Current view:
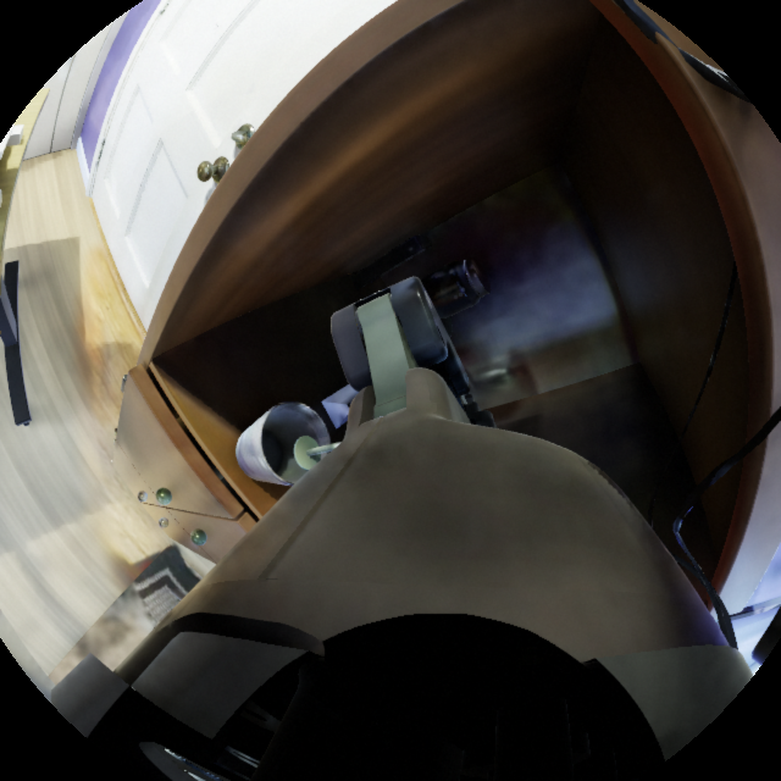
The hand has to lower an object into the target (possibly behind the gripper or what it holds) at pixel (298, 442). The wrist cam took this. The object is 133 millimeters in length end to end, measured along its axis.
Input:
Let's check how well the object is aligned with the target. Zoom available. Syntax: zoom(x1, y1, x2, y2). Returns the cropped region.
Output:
zoom(250, 370, 410, 530)
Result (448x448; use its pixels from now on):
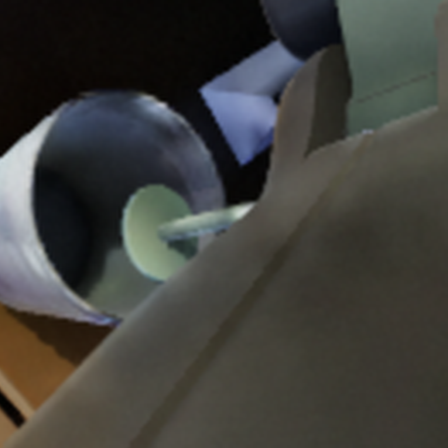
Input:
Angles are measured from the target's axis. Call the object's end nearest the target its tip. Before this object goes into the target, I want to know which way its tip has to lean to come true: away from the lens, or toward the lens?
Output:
Away from the lens
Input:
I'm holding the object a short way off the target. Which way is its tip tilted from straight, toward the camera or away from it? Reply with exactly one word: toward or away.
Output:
toward
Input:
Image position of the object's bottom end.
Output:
(158, 233)
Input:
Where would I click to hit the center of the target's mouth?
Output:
(134, 205)
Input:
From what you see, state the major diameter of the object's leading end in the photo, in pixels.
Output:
97
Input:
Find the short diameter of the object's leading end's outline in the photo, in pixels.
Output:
71
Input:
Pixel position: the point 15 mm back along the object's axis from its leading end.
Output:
(196, 225)
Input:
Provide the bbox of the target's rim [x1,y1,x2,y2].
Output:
[33, 93, 223, 319]
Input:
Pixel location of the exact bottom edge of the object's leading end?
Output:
(171, 280)
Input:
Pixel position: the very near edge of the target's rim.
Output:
(37, 228)
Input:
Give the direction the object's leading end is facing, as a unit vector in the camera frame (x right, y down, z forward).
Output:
[-0.82, 0.27, 0.50]
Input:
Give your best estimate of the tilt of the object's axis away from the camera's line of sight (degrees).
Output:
42
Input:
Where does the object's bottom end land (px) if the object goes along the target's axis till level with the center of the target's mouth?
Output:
(138, 238)
